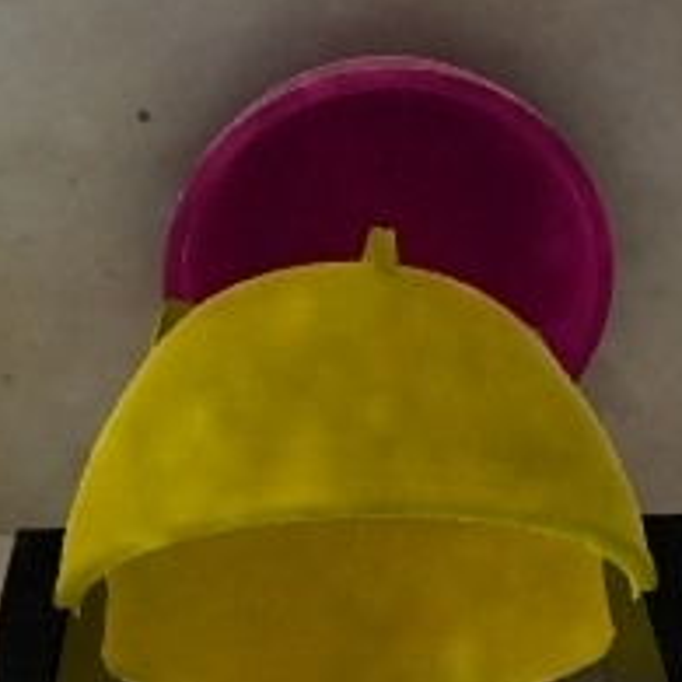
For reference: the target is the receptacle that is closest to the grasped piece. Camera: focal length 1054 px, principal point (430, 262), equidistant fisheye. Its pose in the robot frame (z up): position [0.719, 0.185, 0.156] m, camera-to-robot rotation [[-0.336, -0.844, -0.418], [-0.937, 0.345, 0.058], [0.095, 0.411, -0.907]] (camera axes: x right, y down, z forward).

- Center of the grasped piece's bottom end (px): (345, 354)
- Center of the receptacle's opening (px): (391, 296)
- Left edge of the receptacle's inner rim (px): (180, 315)
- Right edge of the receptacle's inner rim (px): (599, 276)
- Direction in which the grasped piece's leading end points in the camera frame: [-0.08, -0.76, 0.64]
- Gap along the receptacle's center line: 14.9 mm
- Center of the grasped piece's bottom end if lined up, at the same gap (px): (399, 353)
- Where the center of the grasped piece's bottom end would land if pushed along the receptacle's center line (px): (343, 297)

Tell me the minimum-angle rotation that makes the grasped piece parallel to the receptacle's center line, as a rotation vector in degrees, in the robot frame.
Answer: [9, 24, 0]

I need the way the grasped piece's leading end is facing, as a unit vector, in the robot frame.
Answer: [0.40, -0.15, -0.90]

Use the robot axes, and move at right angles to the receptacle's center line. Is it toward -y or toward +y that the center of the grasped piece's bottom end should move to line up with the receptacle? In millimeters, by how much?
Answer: 5.7 mm -y

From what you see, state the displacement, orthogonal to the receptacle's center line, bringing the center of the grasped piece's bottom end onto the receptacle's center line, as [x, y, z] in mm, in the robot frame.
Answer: [-2.2, -5.7, 0.0]

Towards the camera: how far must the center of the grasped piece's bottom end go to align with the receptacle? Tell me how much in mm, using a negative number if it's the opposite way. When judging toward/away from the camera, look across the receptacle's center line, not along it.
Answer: -0.5

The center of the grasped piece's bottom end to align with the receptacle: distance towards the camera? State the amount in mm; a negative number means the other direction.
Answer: -0.5

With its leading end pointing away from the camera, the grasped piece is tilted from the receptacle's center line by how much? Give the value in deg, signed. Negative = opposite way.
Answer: -25.4

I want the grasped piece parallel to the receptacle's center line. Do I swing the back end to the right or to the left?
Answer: Right

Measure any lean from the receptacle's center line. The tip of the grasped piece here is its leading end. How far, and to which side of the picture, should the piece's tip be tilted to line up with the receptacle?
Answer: 2.0° to the left
